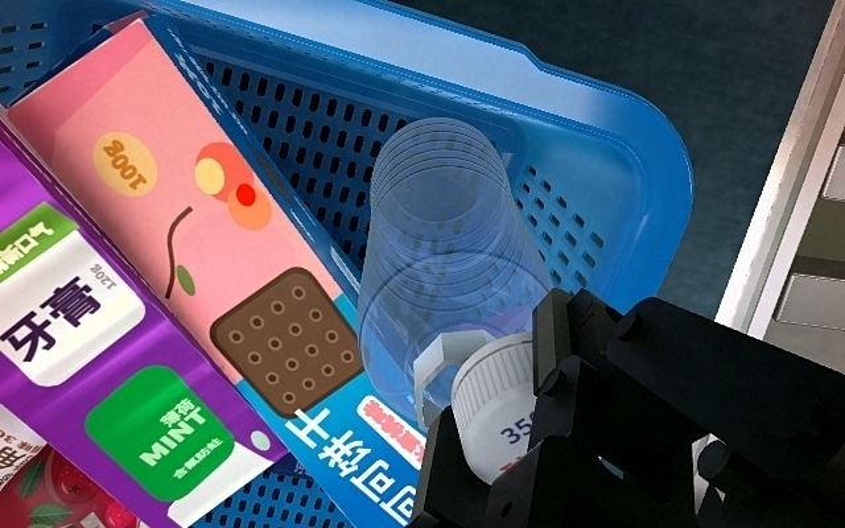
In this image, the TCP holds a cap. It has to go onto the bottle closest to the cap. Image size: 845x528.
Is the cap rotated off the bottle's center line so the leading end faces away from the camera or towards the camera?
towards
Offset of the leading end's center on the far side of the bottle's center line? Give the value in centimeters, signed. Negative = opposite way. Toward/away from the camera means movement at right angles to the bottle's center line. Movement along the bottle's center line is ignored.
-0.72
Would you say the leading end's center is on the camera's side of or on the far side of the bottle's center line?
camera's side
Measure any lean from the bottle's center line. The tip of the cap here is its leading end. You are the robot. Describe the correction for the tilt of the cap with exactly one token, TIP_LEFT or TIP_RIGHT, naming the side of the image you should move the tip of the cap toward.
TIP_RIGHT
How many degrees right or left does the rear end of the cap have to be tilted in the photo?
4° left.
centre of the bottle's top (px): (469, 404)
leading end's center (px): (522, 388)
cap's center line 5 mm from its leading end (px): (527, 403)
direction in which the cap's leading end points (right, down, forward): [-0.13, -0.55, 0.82]
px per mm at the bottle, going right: 4.2
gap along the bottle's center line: 0.83 cm
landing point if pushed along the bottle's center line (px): (517, 369)
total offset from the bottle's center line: 1.46 cm
